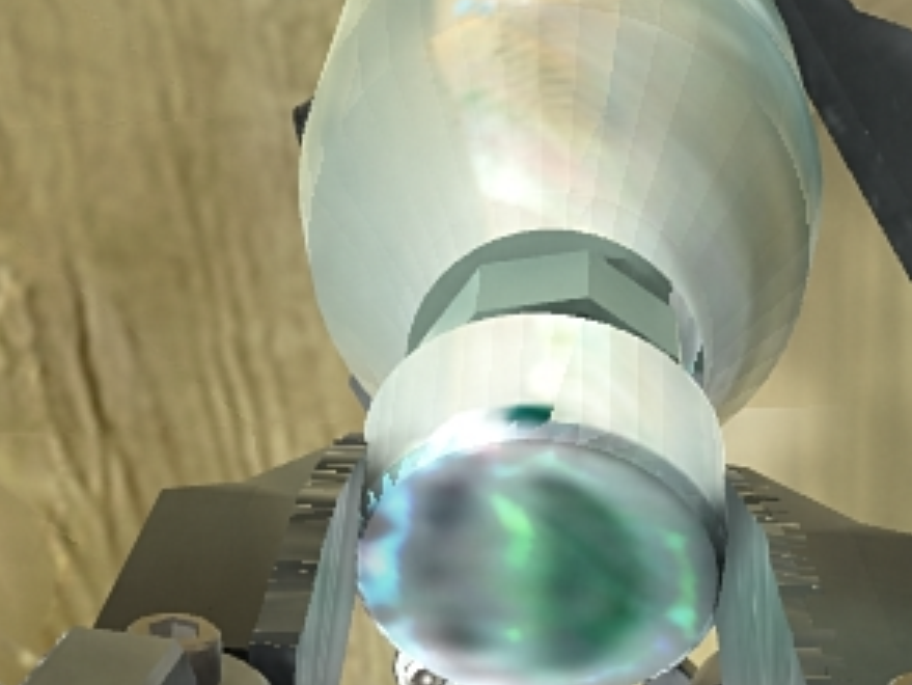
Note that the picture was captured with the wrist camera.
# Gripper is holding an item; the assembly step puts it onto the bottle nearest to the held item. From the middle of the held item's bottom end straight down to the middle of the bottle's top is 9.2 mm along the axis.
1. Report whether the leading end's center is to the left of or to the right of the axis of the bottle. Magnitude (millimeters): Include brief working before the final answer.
Leading end at [542, 454], bottle at [552, 427]
Gap along the axis ≈ 9.2 mm
Pushed straight on, it lands at [545, 408]
Its miss has a component of 7.5 px left
Scale that way ≈ 11.49 px/mm
Offset = 7.5 / 11.49 = 0.7 mm
Answer: left, 0.7 mm
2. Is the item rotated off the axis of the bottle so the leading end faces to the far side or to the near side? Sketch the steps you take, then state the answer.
If it were straight, the item would be seen about 26° from end-on
It's seen about 41° from end-on
Its rear end leans 41 - 26 = 15° to the far side, so its leading end points to the near side
Answer: near side
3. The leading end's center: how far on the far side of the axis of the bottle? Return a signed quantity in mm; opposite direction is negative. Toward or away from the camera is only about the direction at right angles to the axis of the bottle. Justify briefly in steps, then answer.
Leading end at [542, 454], bottle at [552, 427]
Gap along the axis ≈ 9.2 mm
Pushed straight on, it lands at [545, 408]
Its miss has a component of 19.2 px to the near side
Scale that way ≈ 10.39 px/mm
Offset = 19.2 / 10.39 = 1.8 mm
Answer: -1.8
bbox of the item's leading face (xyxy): [364, 310, 723, 584]
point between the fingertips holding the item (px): [540, 486]
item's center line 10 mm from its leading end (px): [538, 537]
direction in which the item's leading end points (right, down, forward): [0.08, -0.62, 0.78]
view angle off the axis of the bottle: 25 degrees
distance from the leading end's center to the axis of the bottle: 2.0 mm
